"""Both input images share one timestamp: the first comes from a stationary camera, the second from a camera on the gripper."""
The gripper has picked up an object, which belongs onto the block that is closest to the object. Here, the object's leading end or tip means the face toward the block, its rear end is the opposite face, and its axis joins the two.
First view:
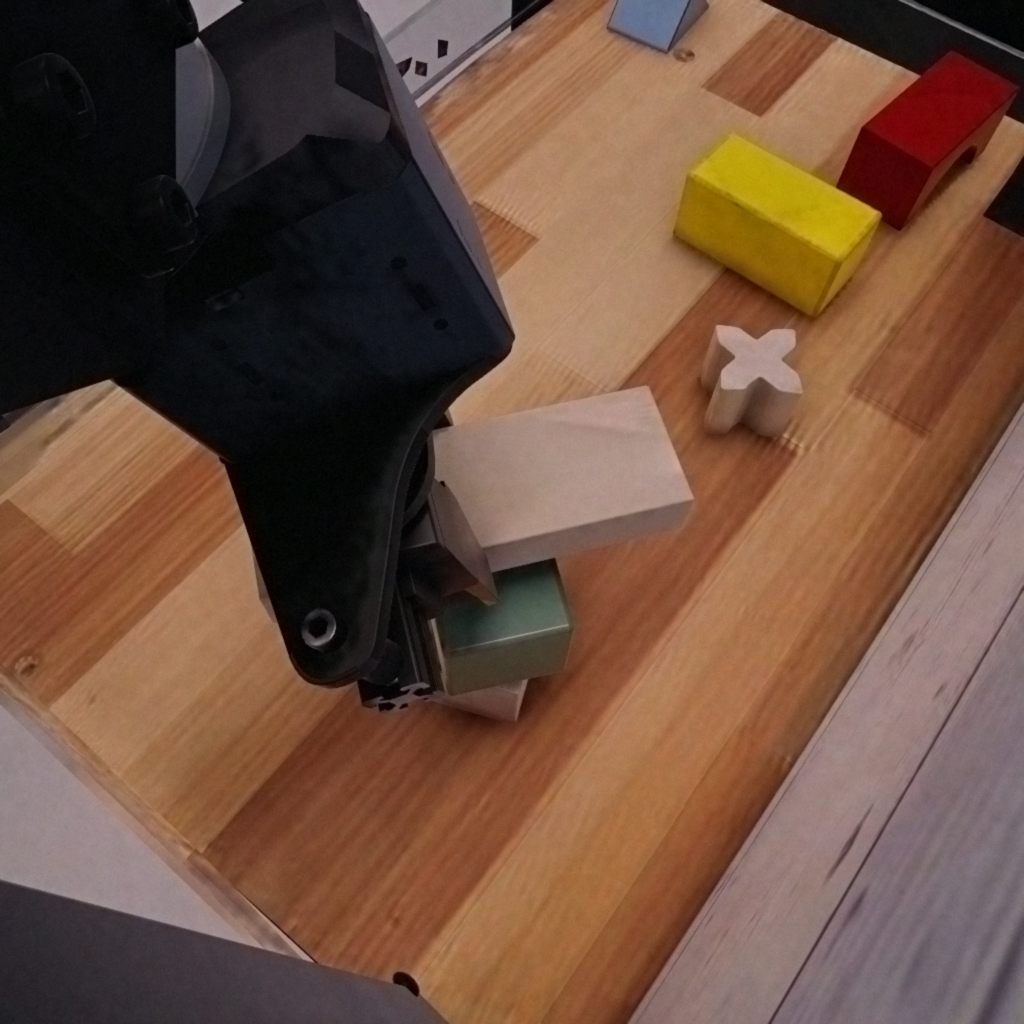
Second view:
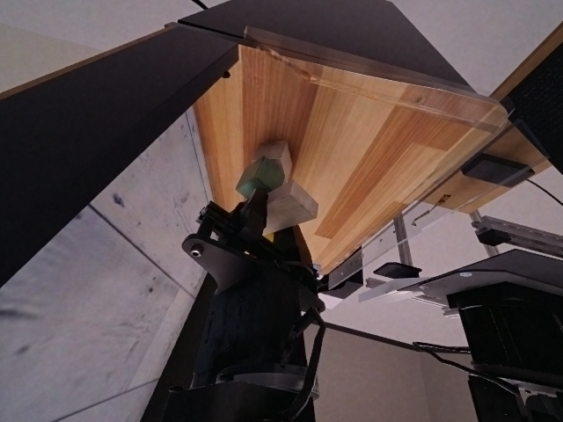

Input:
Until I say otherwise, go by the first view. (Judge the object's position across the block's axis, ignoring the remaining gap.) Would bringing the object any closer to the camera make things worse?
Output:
No
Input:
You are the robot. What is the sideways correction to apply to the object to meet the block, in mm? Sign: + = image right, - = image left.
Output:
+6.0 mm
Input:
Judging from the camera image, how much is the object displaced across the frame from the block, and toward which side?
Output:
6.0 mm toward the left
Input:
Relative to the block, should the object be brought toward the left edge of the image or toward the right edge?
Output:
It should be brought toward the right edge.
